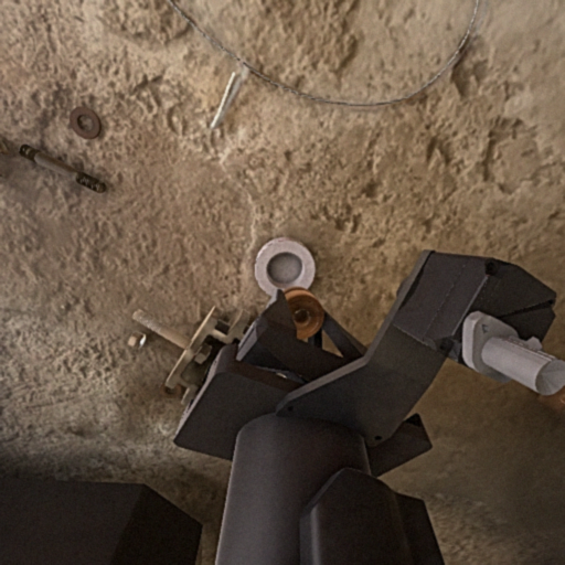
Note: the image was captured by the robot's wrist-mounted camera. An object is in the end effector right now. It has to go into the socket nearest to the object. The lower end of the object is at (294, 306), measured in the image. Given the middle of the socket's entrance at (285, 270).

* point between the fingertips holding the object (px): (297, 304)
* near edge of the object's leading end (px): (290, 286)
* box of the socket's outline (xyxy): [266, 251, 304, 288]
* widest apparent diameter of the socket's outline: 38 px
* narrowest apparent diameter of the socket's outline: 37 px
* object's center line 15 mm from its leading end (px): (298, 312)
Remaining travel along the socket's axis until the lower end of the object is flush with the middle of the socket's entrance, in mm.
Can't tell exactly from this far: roughly 25 to 49 mm. A closer look would settle it.
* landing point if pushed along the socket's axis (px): (291, 290)
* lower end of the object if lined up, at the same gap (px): (287, 283)
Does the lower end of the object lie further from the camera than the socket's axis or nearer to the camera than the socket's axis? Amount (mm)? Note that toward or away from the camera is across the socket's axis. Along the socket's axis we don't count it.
19.9 mm further
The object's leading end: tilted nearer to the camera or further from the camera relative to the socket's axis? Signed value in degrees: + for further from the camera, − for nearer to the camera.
+3
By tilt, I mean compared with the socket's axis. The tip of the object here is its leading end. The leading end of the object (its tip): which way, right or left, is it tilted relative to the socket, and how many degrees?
Left, 7°
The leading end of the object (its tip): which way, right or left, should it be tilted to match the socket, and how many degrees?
Right, 7°
